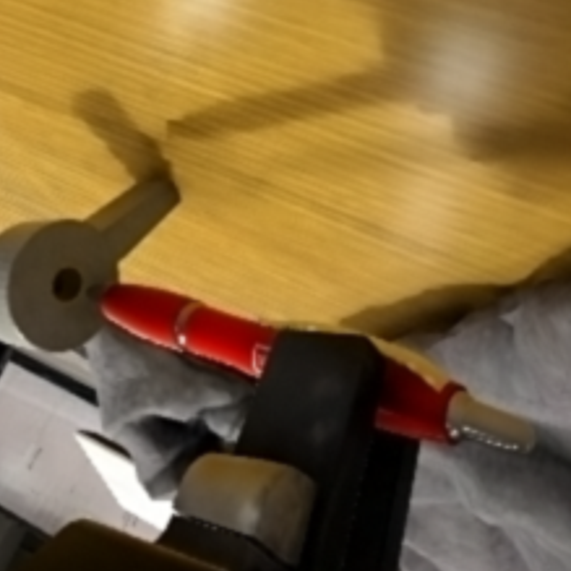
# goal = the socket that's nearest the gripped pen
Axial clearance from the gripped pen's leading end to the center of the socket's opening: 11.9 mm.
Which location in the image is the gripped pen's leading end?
(91, 292)
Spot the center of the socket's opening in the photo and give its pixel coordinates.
(67, 284)
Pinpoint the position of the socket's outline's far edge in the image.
(82, 285)
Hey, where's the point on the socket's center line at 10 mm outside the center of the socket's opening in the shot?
(85, 285)
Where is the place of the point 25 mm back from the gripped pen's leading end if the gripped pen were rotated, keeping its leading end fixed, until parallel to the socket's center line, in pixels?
(141, 297)
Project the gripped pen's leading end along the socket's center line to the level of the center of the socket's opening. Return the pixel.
(71, 290)
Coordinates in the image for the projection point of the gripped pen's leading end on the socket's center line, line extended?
(88, 286)
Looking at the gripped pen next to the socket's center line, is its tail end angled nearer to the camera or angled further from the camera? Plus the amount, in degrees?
3° nearer
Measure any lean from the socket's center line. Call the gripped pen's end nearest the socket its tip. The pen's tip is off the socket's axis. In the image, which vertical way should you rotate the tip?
Down
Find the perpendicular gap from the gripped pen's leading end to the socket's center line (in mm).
2.4
